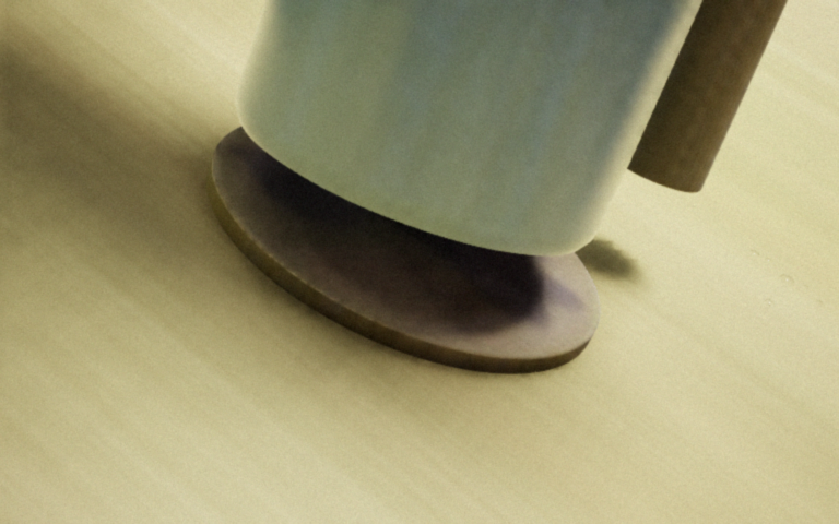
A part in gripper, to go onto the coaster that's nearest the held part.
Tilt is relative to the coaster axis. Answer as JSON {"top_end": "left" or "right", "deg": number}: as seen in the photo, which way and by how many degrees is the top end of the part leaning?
{"top_end": "left", "deg": 3.7}
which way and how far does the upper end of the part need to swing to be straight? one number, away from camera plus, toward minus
-7.9°
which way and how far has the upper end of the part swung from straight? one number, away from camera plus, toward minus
+7.9°
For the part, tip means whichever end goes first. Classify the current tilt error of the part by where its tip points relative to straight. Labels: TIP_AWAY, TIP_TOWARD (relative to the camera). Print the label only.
TIP_TOWARD
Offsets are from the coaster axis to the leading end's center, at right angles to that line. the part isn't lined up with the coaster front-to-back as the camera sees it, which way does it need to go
back, away from the camera
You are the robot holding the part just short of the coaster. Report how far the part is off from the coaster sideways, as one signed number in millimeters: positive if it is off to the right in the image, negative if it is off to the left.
-4 mm
